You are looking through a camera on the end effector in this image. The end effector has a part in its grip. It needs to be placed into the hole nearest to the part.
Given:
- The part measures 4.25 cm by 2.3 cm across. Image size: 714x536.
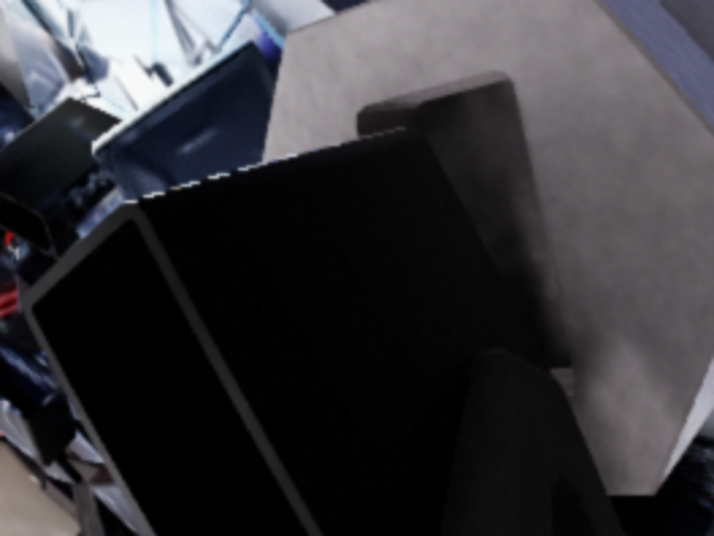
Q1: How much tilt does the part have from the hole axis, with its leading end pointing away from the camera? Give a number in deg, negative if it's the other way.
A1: 1

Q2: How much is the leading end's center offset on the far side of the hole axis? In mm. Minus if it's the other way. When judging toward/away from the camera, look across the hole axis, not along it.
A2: 5.8

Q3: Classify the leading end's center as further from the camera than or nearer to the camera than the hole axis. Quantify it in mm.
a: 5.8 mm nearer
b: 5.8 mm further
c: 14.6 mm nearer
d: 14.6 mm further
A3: b

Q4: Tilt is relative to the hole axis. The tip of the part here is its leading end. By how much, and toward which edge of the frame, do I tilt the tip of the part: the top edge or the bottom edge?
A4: 4° toward the bottom edge

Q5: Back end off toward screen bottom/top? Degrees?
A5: Toward screen bottom, 4°

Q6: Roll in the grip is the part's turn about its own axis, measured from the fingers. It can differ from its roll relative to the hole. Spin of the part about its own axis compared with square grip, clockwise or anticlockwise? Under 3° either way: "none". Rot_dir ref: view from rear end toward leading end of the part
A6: Anticlockwise

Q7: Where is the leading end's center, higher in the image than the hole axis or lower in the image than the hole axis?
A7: Lower

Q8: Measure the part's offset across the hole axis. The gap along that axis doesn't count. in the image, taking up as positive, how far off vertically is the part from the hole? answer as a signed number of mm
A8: -4.3 mm

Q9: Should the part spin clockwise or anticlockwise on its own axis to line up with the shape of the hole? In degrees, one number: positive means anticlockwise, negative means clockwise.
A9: -16

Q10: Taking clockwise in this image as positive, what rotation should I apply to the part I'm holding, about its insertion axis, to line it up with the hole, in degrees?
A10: +16°

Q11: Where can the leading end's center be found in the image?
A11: (430, 295)

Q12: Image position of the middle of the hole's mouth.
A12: (462, 248)

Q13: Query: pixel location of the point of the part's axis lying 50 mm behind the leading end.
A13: (183, 446)

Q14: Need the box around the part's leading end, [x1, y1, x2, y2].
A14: [300, 118, 571, 453]

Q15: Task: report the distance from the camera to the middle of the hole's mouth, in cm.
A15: 12.1 cm

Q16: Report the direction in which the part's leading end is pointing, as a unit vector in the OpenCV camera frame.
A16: [0.48, -0.38, 0.79]

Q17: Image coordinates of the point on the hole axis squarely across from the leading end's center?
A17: (452, 251)

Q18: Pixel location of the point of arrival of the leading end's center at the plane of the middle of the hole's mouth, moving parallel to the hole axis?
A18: (441, 290)

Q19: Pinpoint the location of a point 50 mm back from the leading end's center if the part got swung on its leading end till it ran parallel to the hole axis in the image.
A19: (166, 417)
